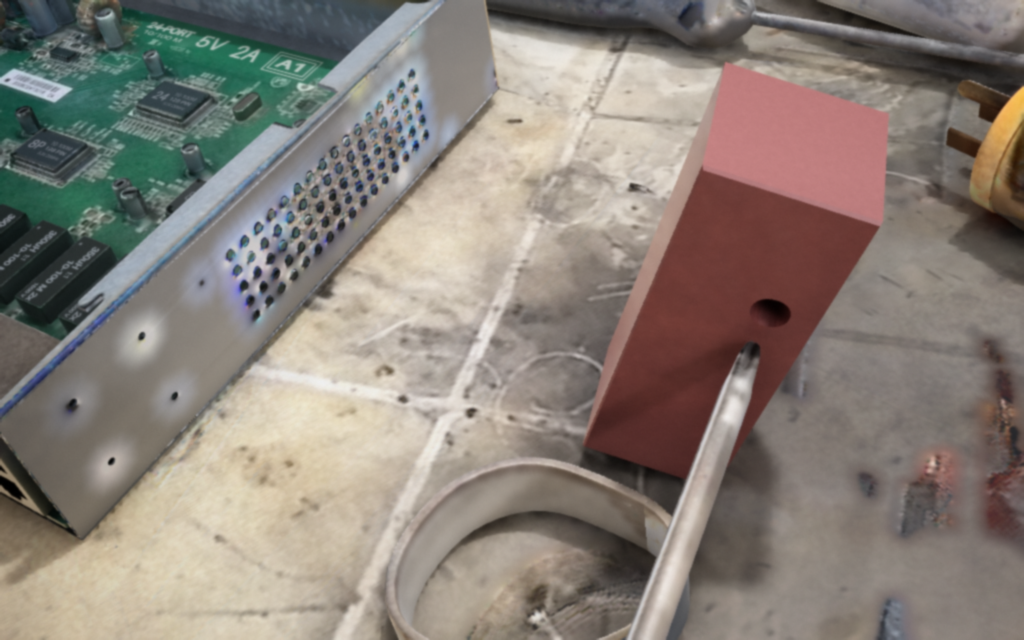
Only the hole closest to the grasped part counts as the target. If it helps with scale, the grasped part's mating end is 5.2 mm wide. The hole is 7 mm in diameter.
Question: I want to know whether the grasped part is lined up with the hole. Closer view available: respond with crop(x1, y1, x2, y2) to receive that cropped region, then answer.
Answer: crop(620, 250, 880, 510)
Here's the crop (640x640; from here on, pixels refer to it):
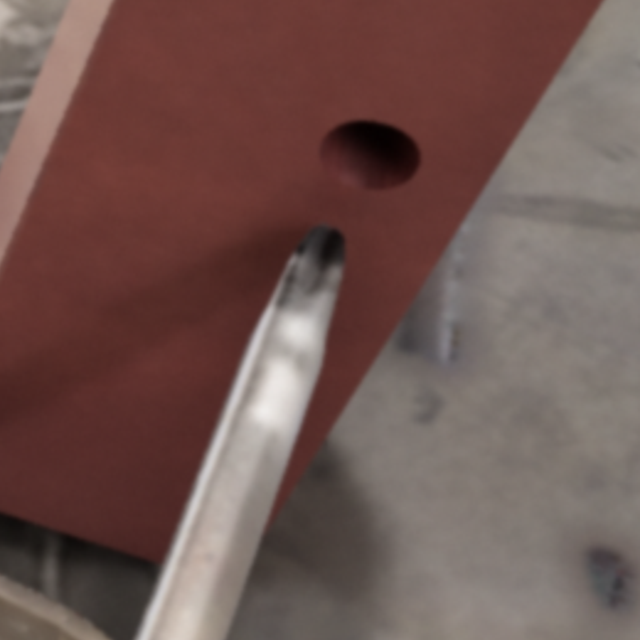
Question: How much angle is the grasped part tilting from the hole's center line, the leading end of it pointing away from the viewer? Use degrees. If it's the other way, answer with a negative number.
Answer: +4
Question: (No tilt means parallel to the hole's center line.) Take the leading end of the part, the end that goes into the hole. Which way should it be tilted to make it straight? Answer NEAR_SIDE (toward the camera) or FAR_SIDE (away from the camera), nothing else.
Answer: NEAR_SIDE
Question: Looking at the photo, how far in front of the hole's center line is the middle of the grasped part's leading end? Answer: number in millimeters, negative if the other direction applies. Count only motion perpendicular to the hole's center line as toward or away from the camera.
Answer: -7.1
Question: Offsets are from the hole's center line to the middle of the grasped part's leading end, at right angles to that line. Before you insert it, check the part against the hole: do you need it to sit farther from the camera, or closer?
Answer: Closer
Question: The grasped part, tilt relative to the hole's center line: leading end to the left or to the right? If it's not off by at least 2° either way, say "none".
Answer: right
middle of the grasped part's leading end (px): [330, 229]
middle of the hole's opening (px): [369, 155]
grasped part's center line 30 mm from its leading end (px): [216, 534]
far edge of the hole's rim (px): [364, 189]
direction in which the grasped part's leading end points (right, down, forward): [0.39, -0.65, 0.65]
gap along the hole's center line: 1.1 mm
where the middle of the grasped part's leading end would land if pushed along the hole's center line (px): [331, 218]
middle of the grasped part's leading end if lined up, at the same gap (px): [367, 167]
